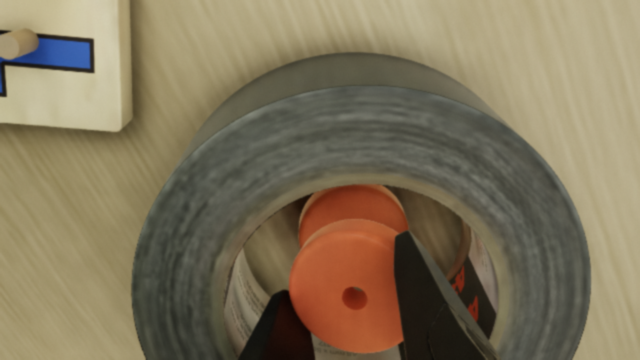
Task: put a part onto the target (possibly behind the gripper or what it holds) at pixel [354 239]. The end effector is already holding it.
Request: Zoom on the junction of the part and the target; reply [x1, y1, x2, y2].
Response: [200, 60, 500, 360]
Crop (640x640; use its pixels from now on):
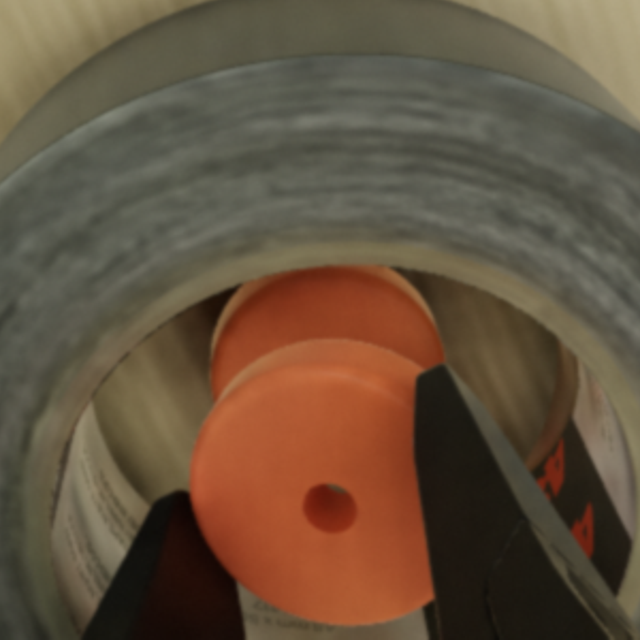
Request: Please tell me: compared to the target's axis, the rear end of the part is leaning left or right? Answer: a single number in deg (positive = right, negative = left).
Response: -15
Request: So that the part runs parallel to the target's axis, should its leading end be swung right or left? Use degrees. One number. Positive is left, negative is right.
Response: +15
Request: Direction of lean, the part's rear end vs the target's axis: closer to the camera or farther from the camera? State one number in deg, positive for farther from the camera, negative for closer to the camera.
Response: -3
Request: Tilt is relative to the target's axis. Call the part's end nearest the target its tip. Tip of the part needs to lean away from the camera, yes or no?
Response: No
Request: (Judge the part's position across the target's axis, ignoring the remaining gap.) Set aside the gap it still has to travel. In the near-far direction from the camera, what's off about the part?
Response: It's too near the camera.
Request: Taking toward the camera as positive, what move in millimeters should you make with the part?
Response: -4 mm
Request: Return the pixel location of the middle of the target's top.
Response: [328, 381]
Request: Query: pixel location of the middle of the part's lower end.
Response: [343, 465]
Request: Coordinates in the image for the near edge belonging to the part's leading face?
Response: [327, 334]
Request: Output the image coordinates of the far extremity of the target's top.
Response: [342, 484]
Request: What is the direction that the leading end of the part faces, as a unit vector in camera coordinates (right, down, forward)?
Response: [0.25, -0.33, 0.91]
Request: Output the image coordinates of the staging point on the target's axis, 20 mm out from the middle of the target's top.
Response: [337, 445]
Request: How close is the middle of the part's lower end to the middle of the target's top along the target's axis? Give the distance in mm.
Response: 32 mm
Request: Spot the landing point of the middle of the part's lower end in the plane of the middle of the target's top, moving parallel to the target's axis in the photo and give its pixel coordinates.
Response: [328, 357]
